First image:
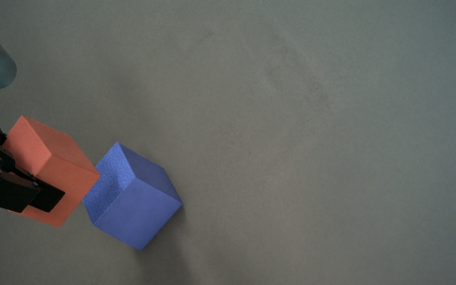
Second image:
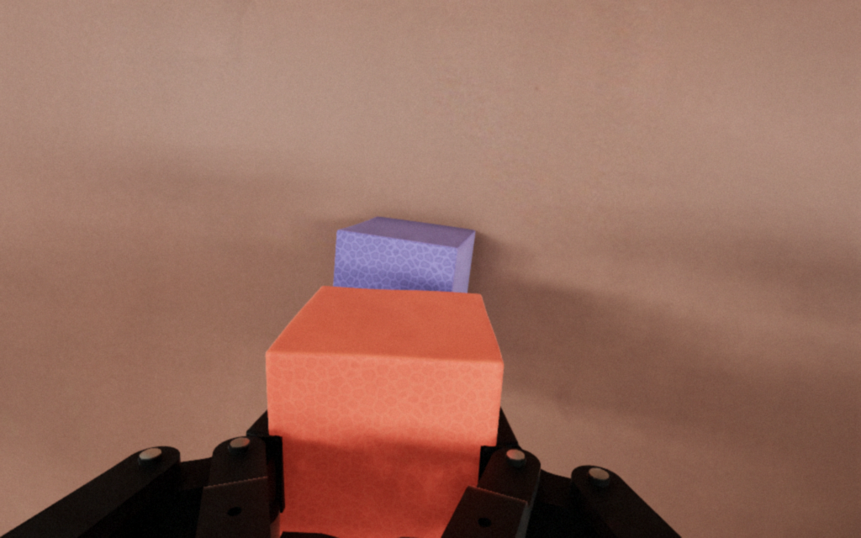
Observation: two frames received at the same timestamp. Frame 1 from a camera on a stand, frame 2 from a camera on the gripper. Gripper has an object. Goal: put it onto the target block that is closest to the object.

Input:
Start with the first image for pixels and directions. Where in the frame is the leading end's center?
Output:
(65, 182)

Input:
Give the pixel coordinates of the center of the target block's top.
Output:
(104, 182)

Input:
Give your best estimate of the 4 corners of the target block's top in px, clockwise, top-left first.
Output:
(116, 140), (135, 176), (92, 225), (75, 187)

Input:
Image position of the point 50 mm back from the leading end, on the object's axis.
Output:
(23, 165)

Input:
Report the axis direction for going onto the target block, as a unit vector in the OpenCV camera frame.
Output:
[0.68, 0.43, 0.60]

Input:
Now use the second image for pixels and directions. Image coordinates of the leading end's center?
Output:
(398, 363)

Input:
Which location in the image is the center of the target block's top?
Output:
(389, 299)

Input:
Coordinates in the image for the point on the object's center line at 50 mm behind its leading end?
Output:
(384, 439)

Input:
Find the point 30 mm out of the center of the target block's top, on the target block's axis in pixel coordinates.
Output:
(367, 318)

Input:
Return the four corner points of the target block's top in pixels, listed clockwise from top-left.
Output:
(335, 228), (458, 247), (442, 369), (327, 345)

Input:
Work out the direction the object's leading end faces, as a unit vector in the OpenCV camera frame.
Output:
[0.02, -0.24, 0.97]

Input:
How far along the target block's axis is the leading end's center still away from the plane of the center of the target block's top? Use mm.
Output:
44 mm

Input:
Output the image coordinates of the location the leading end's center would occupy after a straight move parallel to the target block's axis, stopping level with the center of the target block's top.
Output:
(424, 326)

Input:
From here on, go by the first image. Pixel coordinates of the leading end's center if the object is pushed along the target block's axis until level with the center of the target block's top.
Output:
(102, 202)

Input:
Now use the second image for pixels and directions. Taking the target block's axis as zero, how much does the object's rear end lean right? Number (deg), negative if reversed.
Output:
12

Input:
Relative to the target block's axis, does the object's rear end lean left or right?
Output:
Right

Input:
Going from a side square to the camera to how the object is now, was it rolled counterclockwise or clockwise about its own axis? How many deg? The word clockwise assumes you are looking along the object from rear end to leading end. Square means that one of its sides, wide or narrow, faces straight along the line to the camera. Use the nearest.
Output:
Counterclockwise, 8°

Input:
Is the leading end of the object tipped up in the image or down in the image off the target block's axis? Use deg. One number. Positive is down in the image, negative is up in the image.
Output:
-2

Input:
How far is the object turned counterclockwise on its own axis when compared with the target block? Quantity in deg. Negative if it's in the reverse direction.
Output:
4

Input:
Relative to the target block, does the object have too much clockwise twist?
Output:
No.

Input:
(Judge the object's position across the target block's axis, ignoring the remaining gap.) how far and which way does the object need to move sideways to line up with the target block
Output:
17 mm left

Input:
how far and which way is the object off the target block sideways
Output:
17 mm right

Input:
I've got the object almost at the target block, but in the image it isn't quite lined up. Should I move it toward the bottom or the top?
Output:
top

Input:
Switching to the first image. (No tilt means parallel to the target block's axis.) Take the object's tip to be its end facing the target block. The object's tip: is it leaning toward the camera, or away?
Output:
away

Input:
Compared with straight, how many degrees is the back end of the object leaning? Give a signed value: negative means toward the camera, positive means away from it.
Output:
-11°

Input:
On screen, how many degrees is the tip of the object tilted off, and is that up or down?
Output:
5°, up

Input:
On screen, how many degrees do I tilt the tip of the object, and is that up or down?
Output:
5°, down
